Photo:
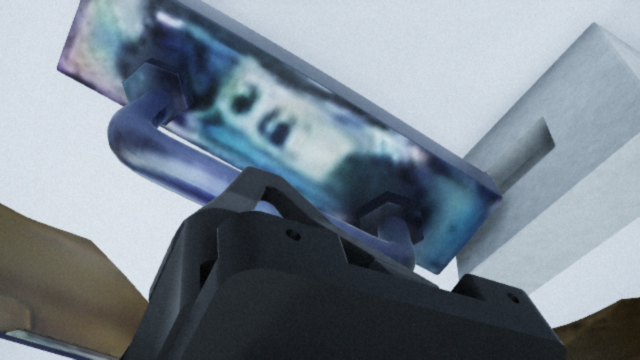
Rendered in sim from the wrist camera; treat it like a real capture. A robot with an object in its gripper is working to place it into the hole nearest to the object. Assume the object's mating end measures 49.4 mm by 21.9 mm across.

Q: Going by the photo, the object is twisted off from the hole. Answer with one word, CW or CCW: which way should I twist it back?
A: CW
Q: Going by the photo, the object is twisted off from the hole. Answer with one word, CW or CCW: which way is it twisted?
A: CCW
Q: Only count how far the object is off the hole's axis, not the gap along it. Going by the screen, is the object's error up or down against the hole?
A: The error is down on the screen.
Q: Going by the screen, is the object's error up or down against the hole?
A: The error is down on the screen.
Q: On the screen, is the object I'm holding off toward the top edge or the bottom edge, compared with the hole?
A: bottom
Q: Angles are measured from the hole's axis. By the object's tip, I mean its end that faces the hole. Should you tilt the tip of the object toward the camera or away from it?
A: away
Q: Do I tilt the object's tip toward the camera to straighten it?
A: No.
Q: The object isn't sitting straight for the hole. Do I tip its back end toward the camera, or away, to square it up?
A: Toward
